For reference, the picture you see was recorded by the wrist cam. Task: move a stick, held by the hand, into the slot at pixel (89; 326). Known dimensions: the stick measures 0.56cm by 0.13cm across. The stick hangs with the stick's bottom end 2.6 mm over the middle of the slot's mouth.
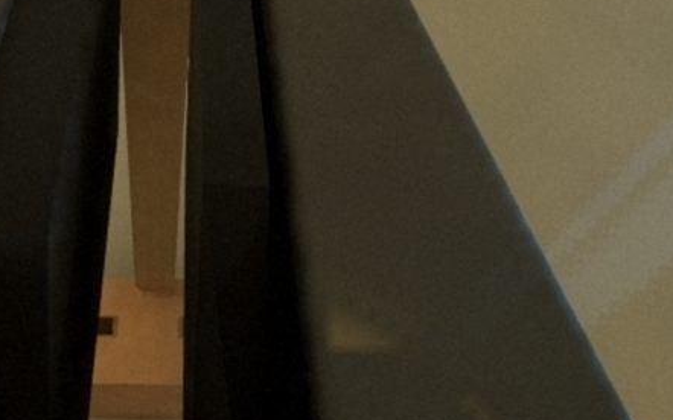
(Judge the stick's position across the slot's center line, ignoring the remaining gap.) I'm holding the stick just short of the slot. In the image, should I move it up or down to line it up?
down
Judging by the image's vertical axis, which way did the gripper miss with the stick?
Up
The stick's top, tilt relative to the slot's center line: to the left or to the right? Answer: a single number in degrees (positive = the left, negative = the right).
-1
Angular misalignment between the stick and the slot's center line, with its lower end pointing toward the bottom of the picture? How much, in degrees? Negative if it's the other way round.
-1
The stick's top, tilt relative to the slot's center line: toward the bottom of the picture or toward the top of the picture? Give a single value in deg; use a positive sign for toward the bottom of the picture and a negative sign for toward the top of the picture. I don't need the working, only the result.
+1
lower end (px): x=154, y=287
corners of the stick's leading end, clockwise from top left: x=139, y=282, x=170, y=284, x=170, y=293, x=139, y=291
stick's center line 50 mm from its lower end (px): x=155, y=180
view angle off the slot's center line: 13°
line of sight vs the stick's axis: 13°
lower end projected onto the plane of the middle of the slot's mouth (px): x=155, y=292
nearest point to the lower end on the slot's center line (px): x=88, y=321
